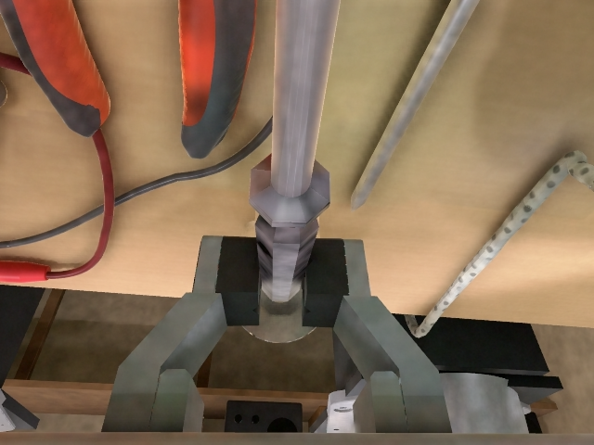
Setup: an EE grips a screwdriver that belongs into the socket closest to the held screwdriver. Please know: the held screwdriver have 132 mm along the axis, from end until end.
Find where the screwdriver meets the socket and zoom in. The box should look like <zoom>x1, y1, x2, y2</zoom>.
<zoom>230, 240, 340, 350</zoom>
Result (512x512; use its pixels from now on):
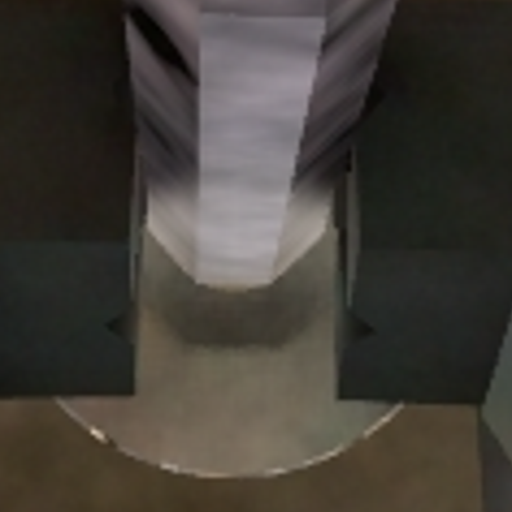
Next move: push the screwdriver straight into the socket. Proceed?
No. Swing the screwdriver's rear end 6° toward the bottom of the picture, pivoting on its leading end. Then guide it straight in.
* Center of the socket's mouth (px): (234, 229)
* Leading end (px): (234, 219)
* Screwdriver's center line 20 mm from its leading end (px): (241, 148)
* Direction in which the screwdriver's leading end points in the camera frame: [-0.06, 0.36, 0.93]
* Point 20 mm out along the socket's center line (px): (237, 199)
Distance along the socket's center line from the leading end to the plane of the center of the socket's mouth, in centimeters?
Hard to tell when looking along the axis: probably 0 to 1.4 cm. A side view would help.
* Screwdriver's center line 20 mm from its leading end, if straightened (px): (237, 186)
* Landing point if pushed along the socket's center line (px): (233, 224)
